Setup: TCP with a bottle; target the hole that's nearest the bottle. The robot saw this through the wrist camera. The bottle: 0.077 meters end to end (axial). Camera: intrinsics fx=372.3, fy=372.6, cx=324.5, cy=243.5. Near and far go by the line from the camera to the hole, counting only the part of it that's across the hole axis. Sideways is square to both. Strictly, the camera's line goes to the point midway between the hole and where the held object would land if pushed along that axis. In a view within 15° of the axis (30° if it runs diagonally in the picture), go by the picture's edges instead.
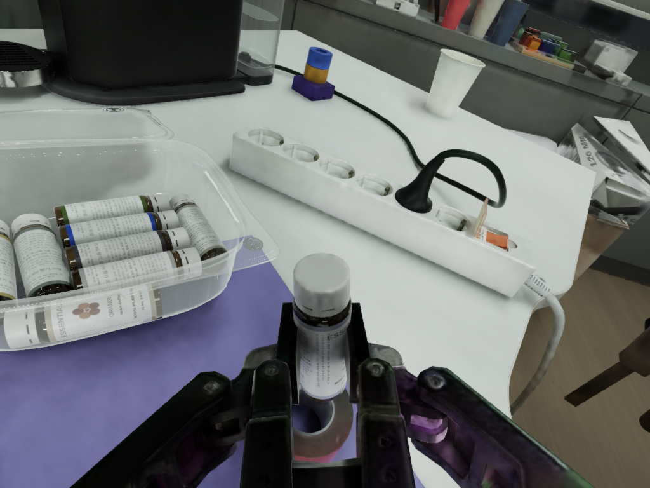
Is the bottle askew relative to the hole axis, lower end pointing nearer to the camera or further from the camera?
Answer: further
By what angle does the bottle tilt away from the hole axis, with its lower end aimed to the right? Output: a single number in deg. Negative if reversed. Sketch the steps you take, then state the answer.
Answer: Lower end at (323, 380)
50 mm back along its center line: (322, 317)
If it were straight, that would be at (353, 319)
The difference has a component of 28.4 px to the left
At about 2.43 px/mm, that's 28.4 / 2.43 = 11.7 mm
Its back end leans asin(11.7 / 50) = 14° that way, so its lower end points to the right
=> 14
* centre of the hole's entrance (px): (308, 407)
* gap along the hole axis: 27.7 mm
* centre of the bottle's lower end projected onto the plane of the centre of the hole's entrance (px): (310, 406)
